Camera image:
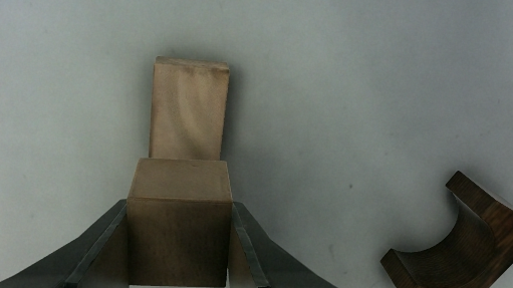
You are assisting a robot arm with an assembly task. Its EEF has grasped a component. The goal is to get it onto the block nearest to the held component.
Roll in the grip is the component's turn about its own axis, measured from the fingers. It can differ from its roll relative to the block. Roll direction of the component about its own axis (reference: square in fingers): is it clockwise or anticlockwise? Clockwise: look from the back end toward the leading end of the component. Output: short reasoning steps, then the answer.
Across its leading end, its midline runs from (138, 195) to (223, 198)
Square in the fingers, that would run from (138, 197) to (223, 197)
So it's rolled about 2° clockwise
Answer: Clockwise
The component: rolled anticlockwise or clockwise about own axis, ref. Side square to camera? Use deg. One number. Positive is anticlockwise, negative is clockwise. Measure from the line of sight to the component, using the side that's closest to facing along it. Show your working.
Across its leading end, its midline runs from (138, 195) to (223, 198)
Square to the camera, that would run from (138, 194) to (223, 199)
So it's rolled about 1° anticlockwise
Answer: 1
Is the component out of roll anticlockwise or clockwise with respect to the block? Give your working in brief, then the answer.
Across its leading end, its midline runs from (138, 195) to (223, 198)
Matched to the block, that would run from (138, 194) to (223, 200)
So it's rolled about 2° anticlockwise
Answer: Anticlockwise
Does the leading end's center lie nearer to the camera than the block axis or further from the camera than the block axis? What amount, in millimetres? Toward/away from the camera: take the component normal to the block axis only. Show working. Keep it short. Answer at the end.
Leading end at (181, 197), block at (182, 170)
Gap along the axis ≈ 33.0 mm
Pushed straight on, it lands at (183, 159)
Its miss has a component of 10.9 px nearer to the camera
Scale that way ≈ 2.14 px/mm
Offset = 10.9 / 2.14 = 5.1 mm
Answer: Nearer, 5.1 mm
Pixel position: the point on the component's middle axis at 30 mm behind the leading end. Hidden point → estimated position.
(178, 245)
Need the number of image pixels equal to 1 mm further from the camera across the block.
2.1
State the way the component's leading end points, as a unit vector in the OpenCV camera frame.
[-0.03, -0.34, 0.94]
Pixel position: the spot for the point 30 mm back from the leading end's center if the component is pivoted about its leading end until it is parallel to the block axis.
(178, 246)
